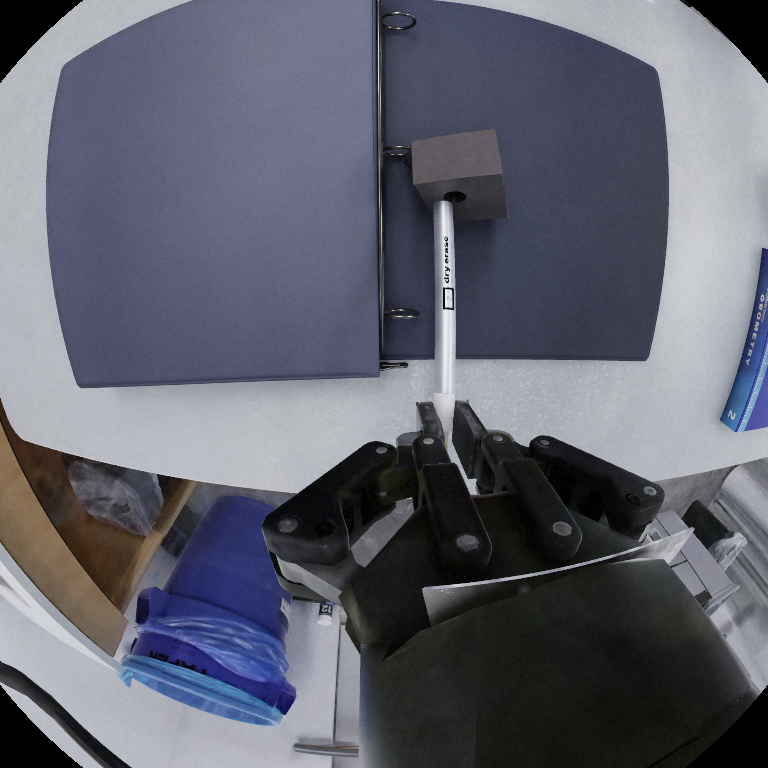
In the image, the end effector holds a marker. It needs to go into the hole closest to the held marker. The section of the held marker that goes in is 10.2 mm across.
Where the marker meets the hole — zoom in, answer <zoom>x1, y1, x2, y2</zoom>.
<zoom>390, 170, 490, 270</zoom>
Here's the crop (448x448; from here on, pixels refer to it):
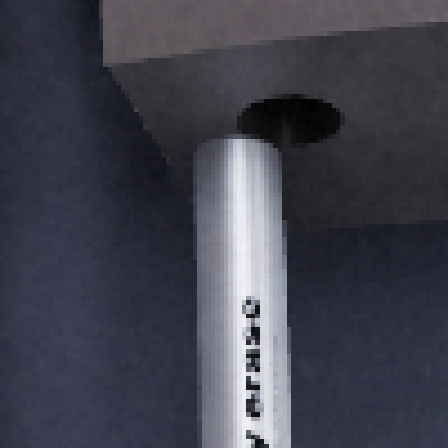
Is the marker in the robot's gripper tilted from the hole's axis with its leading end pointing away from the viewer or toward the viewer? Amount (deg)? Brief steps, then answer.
Leading end at (236, 151)
30 mm back along its center line: (244, 382)
If it were straight, that would be at (248, 380)
The difference has a component of 2.3 px away from the viewer
At about 2.98 px/mm, that's 2.3 / 2.98 = 0.8 mm
Its tail end leans asin(0.8 / 30) = 2° that way, so its leading end points toward the viewer
Final answer: Toward, 2°
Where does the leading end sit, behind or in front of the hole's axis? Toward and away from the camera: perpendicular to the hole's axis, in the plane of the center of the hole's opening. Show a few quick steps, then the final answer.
Leading end at (236, 151), hole at (290, 121)
Gap along the axis ≈ 0.8 mm
Pushed straight in, it lands at (235, 146)
Its miss has a component of 22.7 px away from the viewer
Scale that way ≈ 4.02 px/mm
Offset = 22.7 / 4.02 = 5.6 mm
Final answer: Behind
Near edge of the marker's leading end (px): (234, 132)
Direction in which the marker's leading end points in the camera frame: [0.01, -1.00, -0.06]
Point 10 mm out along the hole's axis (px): (295, 195)
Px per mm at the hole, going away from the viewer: 4.1
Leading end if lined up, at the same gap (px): (290, 127)
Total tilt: 2°
